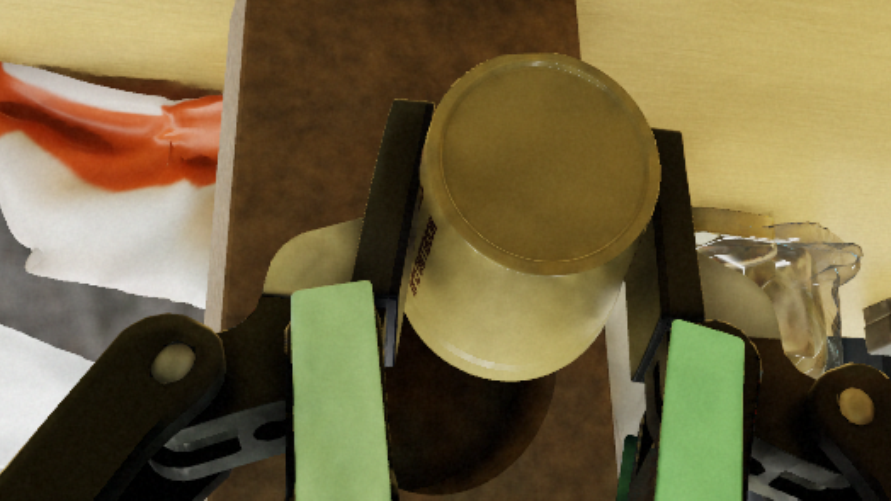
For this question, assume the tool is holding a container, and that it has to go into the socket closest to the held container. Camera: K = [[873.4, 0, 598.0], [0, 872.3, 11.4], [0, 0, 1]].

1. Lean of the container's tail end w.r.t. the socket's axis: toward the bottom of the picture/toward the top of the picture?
Up
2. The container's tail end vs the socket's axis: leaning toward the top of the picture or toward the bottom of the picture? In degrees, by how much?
13.5° up
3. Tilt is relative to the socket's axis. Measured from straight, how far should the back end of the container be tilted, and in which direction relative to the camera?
11.1°, away from the camera
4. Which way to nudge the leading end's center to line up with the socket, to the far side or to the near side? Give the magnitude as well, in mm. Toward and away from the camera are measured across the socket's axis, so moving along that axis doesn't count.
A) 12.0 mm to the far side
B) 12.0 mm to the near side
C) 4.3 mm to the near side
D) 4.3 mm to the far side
B
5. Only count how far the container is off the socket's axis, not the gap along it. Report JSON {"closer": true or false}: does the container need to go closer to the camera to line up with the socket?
{"closer": true}
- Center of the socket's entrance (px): (445, 350)
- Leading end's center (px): (508, 258)
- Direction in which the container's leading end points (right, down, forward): [-0.20, 0.56, 0.81]
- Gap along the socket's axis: 17.4 mm
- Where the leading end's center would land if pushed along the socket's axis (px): (479, 271)
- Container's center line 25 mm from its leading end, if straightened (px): (559, 234)
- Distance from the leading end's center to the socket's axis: 17.4 mm
